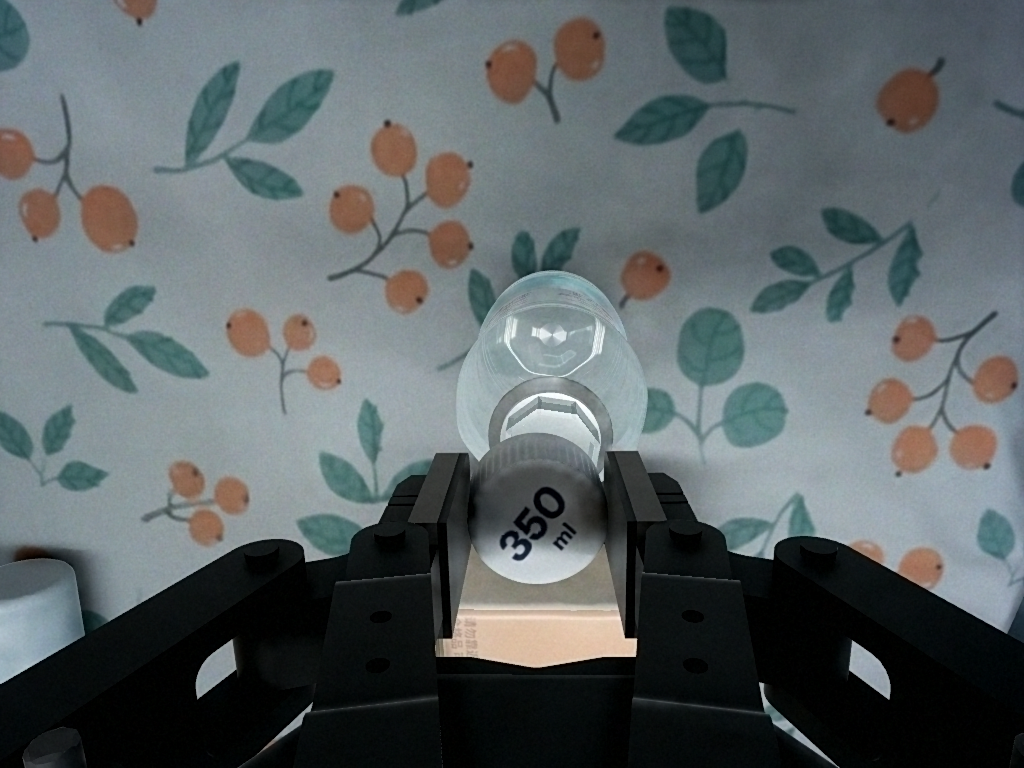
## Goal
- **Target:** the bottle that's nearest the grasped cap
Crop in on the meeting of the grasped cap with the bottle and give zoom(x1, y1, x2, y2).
zoom(430, 380, 660, 610)
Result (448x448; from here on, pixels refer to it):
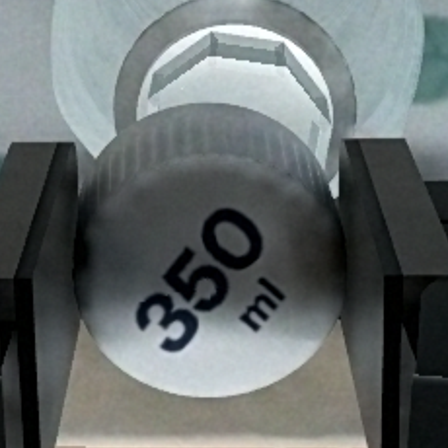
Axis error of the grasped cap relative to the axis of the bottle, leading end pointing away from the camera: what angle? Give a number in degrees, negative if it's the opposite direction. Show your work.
If it were straight, the grasped cap would be seen about 23° from end-on
It's seen about 28° from end-on
Its tail end leans 28 - 23 = 5° away from the camera, so its leading end points towards the camera
So: -5
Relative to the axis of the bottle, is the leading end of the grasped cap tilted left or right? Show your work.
Leading end at (204, 220)
10 mm back along its center line: (209, 263)
If it were straight, that would be at (202, 256)
The difference has a component of 7.4 px right
At about 9.23 px/mm, that's 7.4 / 9.23 = 0.8 mm
Its tail end leans asin(0.8 / 10) = 5° that way, so its leading end points left
So: Left
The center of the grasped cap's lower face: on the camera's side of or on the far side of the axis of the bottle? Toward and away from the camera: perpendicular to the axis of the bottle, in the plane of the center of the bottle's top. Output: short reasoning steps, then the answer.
Leading end at (204, 220), bottle at (233, 149)
Gap along the axis ≈ 13.1 mm
Pushed straight on, it lands at (207, 178)
Its miss has a component of 30.7 px away from the camera
Scale that way ≈ 7.61 px/mm
Offset = 30.7 / 7.61 = 4.0 mm
So: Far side
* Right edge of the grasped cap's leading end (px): (332, 221)
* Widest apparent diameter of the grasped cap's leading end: 257 px
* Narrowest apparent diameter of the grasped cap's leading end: 229 px
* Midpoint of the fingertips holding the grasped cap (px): (209, 245)
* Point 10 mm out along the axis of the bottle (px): (233, 178)
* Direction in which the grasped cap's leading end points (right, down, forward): [-0.02, -0.32, 0.95]
